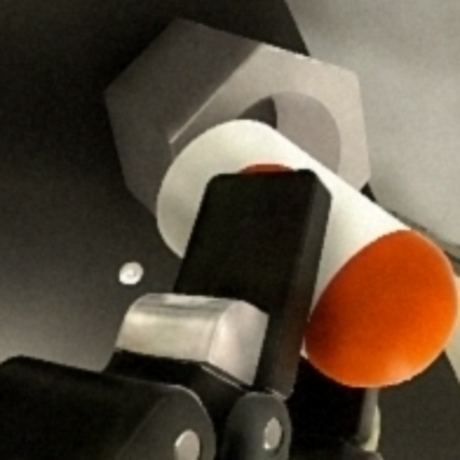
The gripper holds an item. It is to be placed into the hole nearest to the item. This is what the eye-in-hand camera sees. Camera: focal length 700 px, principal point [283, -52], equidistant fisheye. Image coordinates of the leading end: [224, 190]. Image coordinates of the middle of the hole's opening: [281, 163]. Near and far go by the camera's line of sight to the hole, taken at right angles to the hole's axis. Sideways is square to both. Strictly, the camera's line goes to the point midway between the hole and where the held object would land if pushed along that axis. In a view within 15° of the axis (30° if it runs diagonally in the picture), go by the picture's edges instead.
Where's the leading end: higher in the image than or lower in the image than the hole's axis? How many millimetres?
lower, 12 mm
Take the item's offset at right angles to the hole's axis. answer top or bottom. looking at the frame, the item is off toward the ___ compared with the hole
bottom
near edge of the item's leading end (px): [171, 159]
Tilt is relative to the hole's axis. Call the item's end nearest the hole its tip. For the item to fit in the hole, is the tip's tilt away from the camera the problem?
No
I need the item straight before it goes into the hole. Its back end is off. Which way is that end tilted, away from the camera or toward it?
Away from the camera.
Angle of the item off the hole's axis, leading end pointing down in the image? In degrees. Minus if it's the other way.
-3
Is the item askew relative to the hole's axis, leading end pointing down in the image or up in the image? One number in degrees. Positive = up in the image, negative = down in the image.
3
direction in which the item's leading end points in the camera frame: [-0.61, -0.20, 0.77]
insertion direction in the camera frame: [-0.53, -0.05, 0.85]
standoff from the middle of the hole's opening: 8 mm
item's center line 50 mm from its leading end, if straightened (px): [374, 293]
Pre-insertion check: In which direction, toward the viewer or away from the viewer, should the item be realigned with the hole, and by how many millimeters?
Away from the viewer, 15 mm
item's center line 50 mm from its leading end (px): [394, 319]
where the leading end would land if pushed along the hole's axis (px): [208, 178]
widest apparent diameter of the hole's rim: 146 px
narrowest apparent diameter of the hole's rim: 117 px
